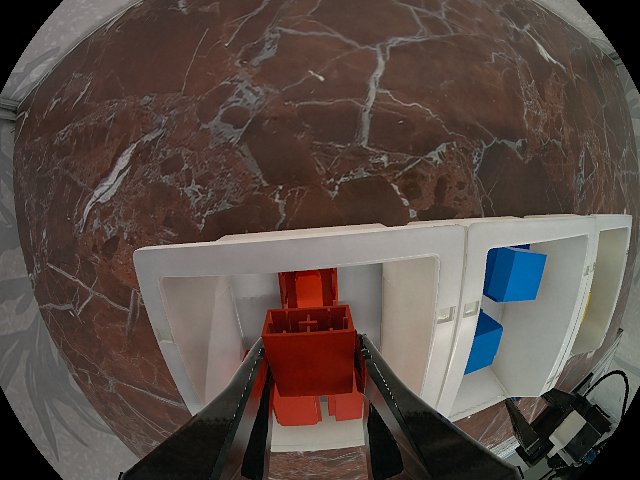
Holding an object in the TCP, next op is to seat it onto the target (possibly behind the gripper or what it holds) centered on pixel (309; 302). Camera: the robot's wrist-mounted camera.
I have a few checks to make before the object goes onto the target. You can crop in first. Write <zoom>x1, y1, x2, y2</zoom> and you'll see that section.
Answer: <zoom>210, 230, 410, 430</zoom>
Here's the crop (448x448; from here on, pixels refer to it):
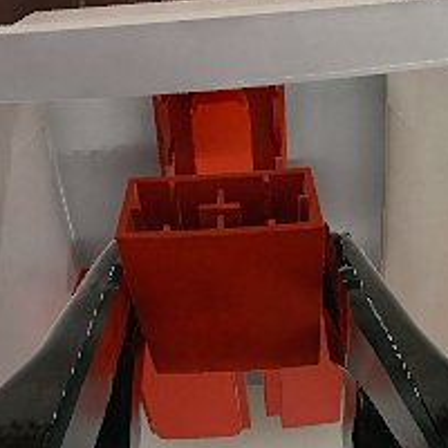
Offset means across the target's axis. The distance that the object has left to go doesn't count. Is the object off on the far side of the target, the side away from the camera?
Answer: Yes
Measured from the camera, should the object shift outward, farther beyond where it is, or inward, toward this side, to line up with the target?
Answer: Inward
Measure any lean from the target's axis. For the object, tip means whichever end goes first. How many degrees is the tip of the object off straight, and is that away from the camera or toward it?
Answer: 10°, toward the camera
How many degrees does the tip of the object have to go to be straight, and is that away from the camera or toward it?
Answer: 10°, away from the camera
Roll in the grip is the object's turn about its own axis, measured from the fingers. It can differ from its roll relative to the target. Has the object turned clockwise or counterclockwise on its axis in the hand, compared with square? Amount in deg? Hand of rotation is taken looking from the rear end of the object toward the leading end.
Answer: counterclockwise, 2 degrees
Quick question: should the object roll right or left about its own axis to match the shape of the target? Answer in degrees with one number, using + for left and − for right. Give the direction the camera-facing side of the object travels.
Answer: -1
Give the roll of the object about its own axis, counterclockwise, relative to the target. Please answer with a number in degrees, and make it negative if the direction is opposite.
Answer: 1
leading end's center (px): (228, 251)
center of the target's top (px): (223, 163)
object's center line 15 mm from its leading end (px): (228, 310)
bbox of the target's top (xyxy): [148, 65, 290, 246]
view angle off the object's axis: 45 degrees
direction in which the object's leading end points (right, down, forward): [-0.04, -0.35, 0.94]
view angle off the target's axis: 25 degrees
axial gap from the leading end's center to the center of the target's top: 34.9 mm
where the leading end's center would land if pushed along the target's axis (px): (224, 172)
